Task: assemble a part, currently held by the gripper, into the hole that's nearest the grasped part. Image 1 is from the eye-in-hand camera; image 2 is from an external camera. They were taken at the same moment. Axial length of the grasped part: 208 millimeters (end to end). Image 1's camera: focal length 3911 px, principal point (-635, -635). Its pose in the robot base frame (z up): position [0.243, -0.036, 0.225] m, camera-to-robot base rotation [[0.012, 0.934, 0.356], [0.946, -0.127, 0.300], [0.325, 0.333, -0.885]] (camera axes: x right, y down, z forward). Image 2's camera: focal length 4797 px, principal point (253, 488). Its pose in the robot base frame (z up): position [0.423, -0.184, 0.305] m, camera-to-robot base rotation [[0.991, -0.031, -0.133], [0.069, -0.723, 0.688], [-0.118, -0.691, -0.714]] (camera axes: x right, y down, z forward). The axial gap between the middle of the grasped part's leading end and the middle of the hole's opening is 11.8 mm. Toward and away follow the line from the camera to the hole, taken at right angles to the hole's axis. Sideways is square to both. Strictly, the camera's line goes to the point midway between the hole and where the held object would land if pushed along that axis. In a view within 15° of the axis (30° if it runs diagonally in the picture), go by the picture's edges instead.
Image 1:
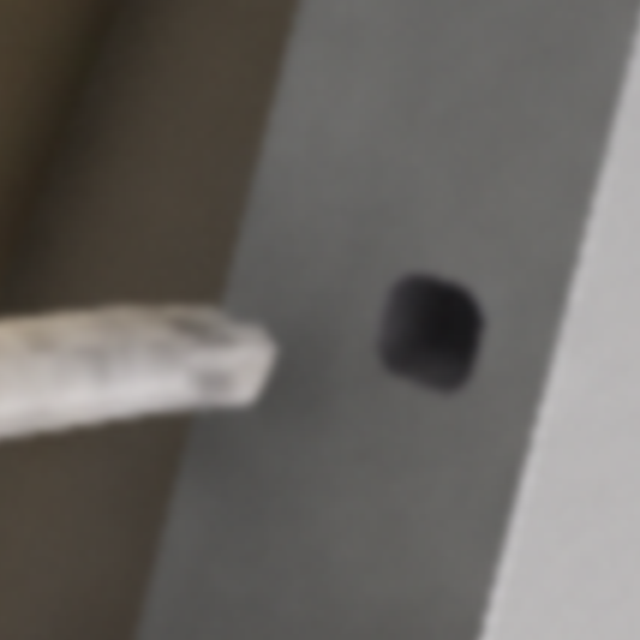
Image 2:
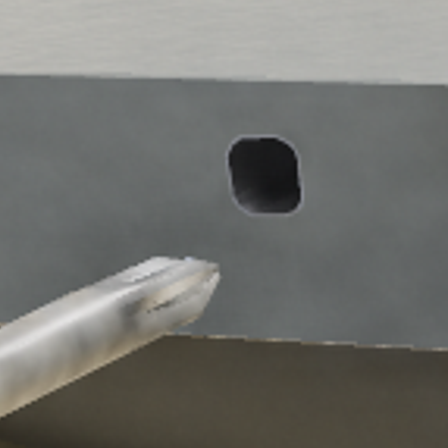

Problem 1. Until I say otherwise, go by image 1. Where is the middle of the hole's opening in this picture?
(429, 333)

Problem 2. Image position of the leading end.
(265, 352)

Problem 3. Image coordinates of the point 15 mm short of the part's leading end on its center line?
(141, 368)

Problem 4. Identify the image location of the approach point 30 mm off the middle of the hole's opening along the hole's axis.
(184, 357)

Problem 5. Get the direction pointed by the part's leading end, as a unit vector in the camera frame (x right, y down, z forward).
[0.62, 0.14, 0.77]

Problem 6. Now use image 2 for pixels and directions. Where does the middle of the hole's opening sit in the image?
(265, 176)

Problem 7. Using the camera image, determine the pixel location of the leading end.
(212, 271)

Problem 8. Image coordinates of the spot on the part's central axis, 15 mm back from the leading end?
(103, 324)

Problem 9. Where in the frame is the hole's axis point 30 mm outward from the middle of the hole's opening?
(46, 284)

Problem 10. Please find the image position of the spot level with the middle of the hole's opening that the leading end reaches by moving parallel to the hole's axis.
(294, 228)

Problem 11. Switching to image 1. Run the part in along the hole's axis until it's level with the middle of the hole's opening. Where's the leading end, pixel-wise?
(358, 343)

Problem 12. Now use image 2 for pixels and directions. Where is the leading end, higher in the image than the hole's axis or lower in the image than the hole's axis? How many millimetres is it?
5 mm lower

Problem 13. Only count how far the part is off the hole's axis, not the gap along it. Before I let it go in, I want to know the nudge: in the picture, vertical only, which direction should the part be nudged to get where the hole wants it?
Up
